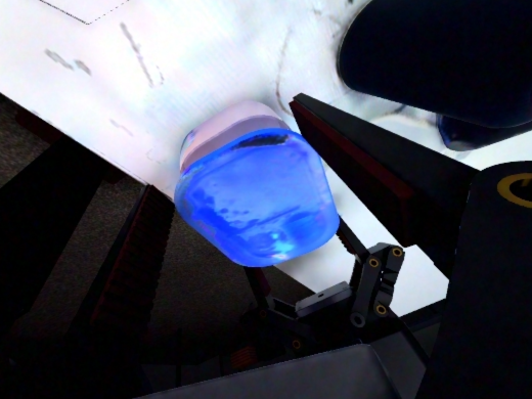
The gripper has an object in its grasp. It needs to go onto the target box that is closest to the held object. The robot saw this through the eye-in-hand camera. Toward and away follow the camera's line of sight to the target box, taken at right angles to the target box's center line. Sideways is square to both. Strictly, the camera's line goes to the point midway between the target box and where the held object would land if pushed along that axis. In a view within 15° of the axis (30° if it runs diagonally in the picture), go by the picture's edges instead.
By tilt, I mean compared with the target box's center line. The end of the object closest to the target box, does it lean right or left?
It leans right.
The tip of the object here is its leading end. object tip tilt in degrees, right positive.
5
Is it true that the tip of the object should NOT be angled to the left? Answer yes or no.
no
